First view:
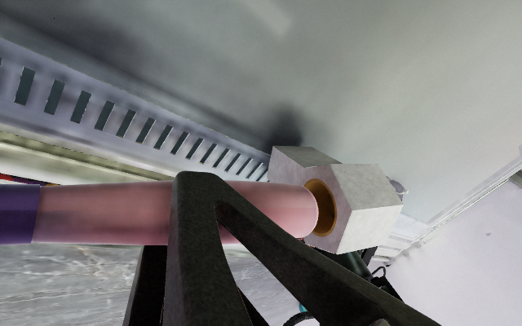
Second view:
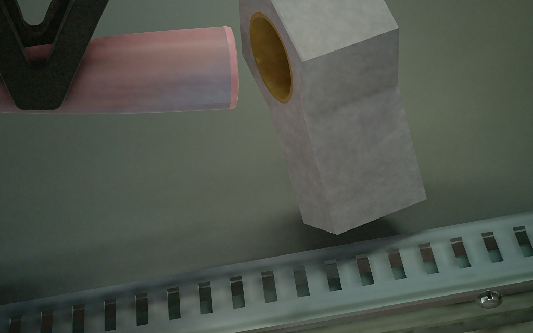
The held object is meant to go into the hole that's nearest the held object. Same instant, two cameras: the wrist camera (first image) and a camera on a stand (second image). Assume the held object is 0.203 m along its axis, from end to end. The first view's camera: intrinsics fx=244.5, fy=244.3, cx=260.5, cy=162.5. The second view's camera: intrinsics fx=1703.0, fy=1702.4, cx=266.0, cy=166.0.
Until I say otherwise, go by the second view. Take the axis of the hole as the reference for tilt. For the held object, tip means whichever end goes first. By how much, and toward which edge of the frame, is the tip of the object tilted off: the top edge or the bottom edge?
18° toward the bottom edge
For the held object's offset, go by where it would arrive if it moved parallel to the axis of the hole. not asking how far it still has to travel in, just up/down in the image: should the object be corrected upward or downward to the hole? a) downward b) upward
a
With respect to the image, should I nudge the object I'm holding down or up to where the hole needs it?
down
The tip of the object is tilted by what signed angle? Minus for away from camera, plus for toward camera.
+10°
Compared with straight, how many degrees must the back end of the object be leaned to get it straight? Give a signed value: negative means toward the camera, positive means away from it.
-10°
